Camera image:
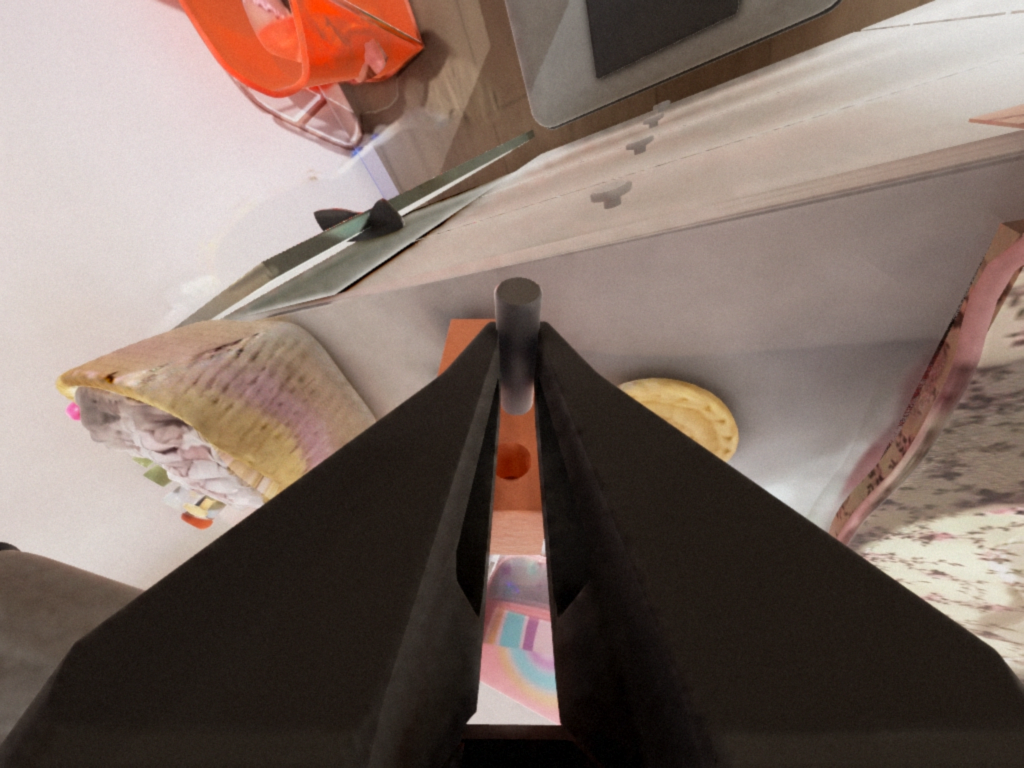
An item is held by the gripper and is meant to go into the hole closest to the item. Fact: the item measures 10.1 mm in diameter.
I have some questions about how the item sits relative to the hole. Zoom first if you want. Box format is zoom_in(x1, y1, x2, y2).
zoom_in(390, 250, 640, 500)
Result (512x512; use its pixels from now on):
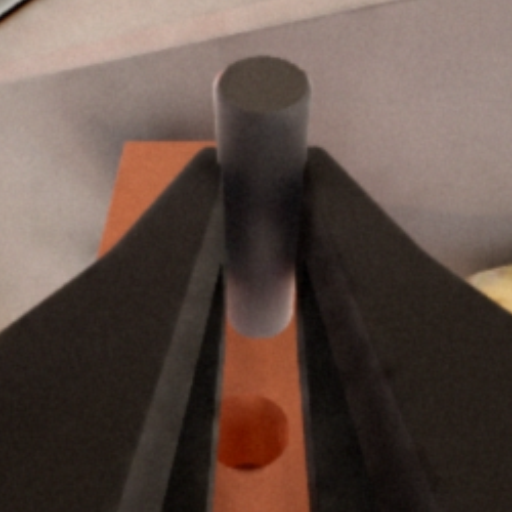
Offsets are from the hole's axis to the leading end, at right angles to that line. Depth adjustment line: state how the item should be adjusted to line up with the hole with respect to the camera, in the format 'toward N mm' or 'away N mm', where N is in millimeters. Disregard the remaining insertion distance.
toward 6.3 mm
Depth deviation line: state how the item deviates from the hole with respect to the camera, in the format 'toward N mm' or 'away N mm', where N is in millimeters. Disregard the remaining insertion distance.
away 6.3 mm
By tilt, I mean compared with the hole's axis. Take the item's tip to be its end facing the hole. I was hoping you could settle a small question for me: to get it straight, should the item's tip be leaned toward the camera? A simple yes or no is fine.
Yes
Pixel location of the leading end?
(259, 315)
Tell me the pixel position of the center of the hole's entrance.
(246, 430)
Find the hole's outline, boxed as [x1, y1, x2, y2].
[203, 393, 289, 470]
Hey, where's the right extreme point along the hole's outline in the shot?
(290, 430)
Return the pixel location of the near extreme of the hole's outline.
(246, 470)
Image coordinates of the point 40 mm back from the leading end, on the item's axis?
(262, 117)
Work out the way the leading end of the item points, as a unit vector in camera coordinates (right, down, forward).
[0.00, 0.58, 0.81]
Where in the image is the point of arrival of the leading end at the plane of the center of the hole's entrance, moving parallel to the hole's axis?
(258, 399)
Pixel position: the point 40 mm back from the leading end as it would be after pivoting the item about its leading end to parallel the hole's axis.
(260, 86)
